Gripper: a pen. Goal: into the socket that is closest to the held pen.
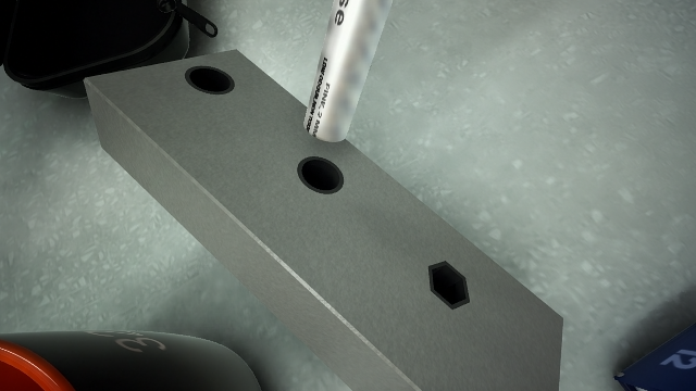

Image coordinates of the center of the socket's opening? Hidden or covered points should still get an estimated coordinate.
(321, 174)
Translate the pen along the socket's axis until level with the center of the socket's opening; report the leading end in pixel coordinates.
(306, 173)
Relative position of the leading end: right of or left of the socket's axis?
left
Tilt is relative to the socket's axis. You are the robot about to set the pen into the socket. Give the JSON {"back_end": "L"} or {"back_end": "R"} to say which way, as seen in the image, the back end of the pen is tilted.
{"back_end": "L"}
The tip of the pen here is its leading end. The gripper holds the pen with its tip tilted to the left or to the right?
The tip is tilted to the right.
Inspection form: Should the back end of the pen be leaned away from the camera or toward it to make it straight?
The back end should be leaned 11° toward the camera.
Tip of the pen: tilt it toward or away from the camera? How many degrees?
Away, 11°
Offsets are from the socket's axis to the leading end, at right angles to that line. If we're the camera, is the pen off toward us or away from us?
toward us
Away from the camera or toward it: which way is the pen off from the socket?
toward
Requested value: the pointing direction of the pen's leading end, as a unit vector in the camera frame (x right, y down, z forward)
[-0.30, 0.76, 0.57]
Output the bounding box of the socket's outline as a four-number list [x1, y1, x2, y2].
[301, 159, 339, 190]
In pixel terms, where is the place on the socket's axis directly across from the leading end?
(341, 134)
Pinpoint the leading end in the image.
(324, 132)
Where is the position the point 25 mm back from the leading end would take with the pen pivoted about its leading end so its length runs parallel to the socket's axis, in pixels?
(371, 24)
